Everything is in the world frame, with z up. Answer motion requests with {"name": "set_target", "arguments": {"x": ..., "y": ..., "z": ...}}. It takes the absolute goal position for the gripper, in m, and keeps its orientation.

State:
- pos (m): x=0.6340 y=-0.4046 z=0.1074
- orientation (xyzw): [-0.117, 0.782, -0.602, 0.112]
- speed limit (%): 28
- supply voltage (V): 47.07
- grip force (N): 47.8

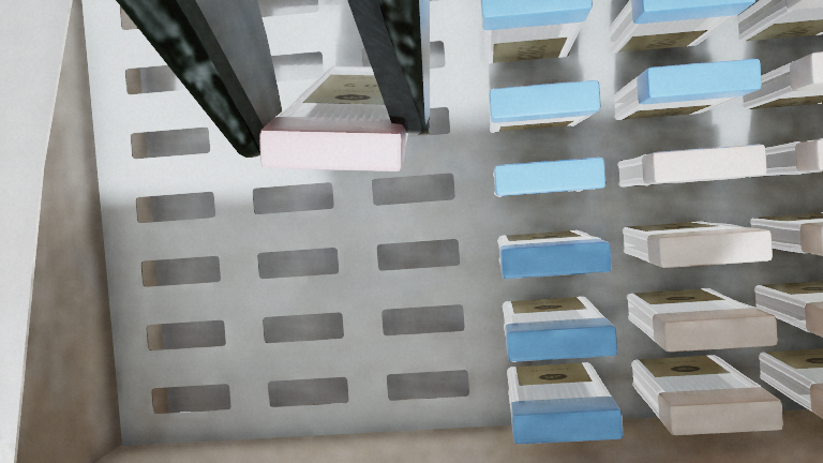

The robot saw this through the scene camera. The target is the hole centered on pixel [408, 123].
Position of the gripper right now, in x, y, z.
x=0.6340 y=-0.4046 z=0.1074

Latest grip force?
47.8 N
